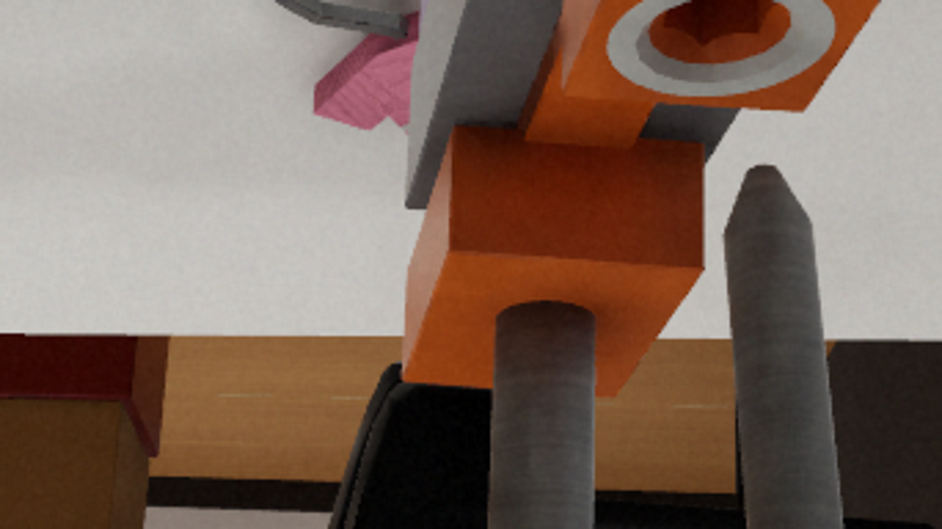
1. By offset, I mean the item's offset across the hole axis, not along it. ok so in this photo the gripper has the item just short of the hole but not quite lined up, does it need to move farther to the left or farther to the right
farther to the left

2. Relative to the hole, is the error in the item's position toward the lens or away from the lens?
Away from the lens

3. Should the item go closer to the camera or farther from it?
Closer

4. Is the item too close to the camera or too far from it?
Too far

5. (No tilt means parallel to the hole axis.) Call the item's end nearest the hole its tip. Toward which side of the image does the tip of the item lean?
Left

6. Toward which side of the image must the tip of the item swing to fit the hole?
Right
